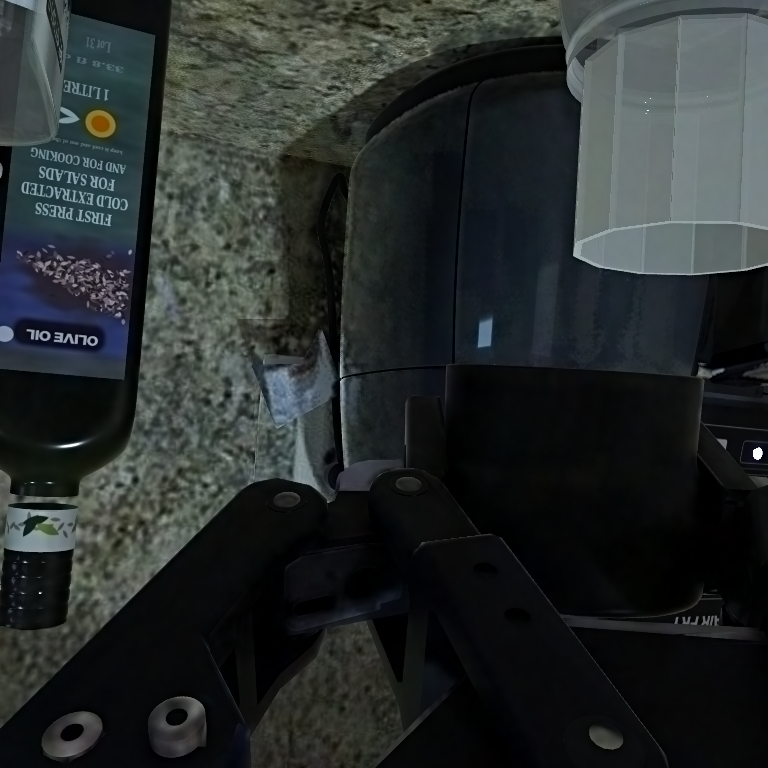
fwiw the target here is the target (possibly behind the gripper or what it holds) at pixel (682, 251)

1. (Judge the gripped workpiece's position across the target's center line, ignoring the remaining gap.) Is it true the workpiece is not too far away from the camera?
Yes
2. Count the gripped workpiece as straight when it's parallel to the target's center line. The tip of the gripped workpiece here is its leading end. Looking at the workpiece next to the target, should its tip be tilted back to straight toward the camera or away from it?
Its tip should be tilted back away from the camera.
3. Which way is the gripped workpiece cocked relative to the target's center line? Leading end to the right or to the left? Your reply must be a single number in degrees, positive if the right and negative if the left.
0.3
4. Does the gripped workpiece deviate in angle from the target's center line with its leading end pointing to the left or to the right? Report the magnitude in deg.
0.3° right
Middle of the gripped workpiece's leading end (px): (571, 370)
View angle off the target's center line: 75.8°
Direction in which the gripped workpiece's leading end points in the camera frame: [0.05, -1.00, -0.01]
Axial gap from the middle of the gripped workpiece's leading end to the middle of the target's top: 24.4 mm
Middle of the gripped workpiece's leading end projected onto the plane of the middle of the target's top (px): (577, 242)
